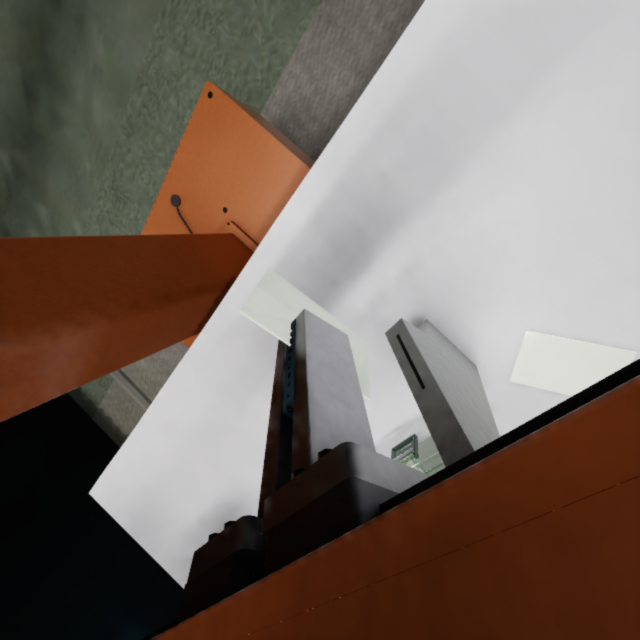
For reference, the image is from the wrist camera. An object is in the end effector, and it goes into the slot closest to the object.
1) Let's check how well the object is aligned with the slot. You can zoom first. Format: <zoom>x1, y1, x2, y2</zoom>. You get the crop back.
<zoom>170, 230, 470, 530</zoom>
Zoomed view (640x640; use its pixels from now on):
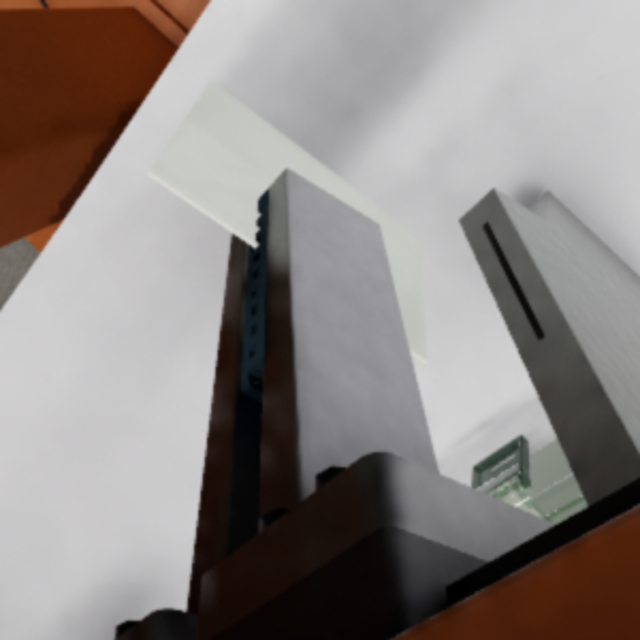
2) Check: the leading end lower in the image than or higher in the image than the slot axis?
Lower
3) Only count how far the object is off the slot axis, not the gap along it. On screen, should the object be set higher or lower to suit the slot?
higher
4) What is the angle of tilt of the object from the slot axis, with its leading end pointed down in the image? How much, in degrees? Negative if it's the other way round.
8
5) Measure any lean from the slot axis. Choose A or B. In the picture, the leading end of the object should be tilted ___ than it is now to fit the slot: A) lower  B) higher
B
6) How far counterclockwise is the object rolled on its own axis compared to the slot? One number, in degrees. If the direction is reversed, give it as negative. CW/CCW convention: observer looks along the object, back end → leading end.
-3
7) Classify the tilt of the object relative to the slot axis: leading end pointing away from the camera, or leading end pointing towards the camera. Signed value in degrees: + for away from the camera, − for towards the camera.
-13
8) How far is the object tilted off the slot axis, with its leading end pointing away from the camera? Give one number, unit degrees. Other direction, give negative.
-13
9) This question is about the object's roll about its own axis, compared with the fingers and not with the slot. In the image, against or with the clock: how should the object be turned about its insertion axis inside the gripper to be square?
against the clock
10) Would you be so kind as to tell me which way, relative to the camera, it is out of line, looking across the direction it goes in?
Toward the camera
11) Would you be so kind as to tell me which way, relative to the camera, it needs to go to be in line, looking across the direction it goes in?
Away from the camera
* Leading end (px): [424, 295]
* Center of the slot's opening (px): [510, 275]
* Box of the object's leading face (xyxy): [421, 242, 427, 362]
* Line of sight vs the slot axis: 45°
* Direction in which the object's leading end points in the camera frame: [0.78, 0.58, 0.24]
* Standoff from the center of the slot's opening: 33 mm
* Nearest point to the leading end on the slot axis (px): [420, 224]
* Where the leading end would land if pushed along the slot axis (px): [521, 343]
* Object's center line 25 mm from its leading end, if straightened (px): [334, 250]
